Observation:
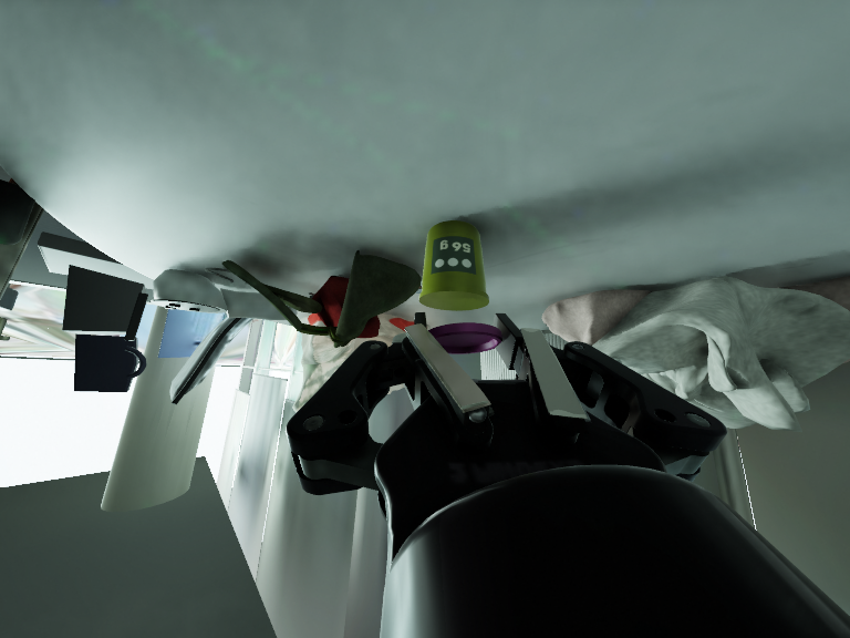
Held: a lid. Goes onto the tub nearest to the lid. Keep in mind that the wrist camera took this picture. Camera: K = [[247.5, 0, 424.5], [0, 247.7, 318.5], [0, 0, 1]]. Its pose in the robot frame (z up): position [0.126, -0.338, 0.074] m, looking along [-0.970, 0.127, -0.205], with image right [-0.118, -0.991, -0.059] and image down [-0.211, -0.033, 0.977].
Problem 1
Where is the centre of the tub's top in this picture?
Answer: (453, 302)

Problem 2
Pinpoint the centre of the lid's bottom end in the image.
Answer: (461, 335)

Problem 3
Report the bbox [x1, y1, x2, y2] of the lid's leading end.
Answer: [423, 322, 501, 346]

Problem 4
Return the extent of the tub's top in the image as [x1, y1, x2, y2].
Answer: [418, 291, 489, 310]

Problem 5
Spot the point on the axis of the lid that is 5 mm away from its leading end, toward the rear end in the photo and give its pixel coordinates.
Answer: (462, 343)

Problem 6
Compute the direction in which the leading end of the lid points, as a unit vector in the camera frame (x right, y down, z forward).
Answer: [0.00, -0.93, 0.37]

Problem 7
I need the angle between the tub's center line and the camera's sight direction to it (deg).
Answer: 74°

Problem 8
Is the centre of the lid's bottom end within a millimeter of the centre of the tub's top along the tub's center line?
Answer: no

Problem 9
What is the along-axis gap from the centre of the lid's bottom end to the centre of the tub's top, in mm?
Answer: 22 mm

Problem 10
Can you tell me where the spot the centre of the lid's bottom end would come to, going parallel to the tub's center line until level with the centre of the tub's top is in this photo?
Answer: (462, 302)

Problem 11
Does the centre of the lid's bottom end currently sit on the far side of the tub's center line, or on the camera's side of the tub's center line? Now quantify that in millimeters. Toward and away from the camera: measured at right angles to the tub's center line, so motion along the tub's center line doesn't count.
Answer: Hard to tell from this view: somewhere between 9 mm to the camera's side and 3 mm to the far side. A closer look or another angle would help.

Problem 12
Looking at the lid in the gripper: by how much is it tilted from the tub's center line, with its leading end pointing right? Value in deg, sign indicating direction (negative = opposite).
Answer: -5

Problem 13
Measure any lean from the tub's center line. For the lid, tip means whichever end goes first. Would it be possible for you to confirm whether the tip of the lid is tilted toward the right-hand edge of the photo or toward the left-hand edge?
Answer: It is tilted toward the left-hand edge.

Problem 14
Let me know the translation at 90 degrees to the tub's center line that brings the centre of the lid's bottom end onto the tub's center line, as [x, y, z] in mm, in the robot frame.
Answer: [1.0, 6.1, 0.0]

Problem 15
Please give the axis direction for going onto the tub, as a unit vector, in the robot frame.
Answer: [0.00, 0.00, -1.00]

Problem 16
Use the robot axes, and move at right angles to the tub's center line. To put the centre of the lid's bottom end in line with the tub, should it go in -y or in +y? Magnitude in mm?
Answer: +y, 6 mm

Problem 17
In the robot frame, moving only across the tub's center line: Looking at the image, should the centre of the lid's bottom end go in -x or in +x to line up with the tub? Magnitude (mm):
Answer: Unclear from this view: probably between 1 mm -x and 11 mm +x. I'd look again from closer, or from another side.

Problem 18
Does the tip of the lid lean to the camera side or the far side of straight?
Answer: It leans to the far side, by 9°.
